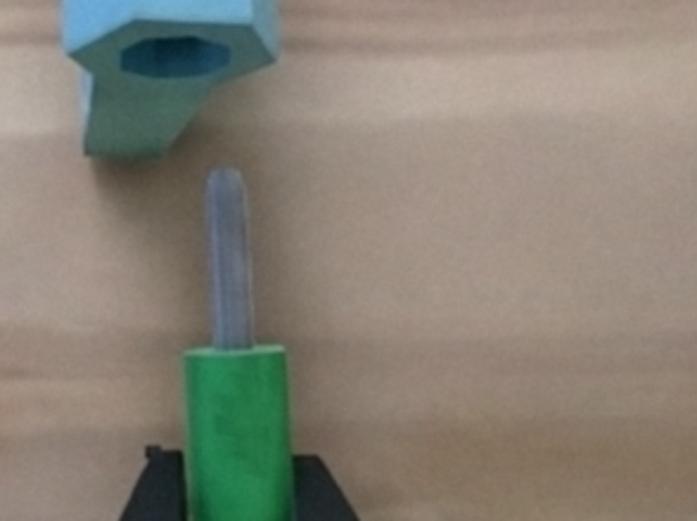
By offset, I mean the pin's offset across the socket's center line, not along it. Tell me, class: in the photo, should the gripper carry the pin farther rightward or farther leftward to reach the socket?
It should carry it farther leftward.

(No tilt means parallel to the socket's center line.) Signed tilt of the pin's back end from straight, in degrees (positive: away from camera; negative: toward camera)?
+7°

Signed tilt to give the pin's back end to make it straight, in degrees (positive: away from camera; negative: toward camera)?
-7°

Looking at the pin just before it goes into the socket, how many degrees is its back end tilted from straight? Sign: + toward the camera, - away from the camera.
-7°

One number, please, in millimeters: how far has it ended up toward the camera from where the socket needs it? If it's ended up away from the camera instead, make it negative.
-7.5 mm

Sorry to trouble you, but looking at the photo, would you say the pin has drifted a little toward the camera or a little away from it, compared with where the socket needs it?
away

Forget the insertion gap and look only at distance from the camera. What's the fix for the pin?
Move it toward the camera.
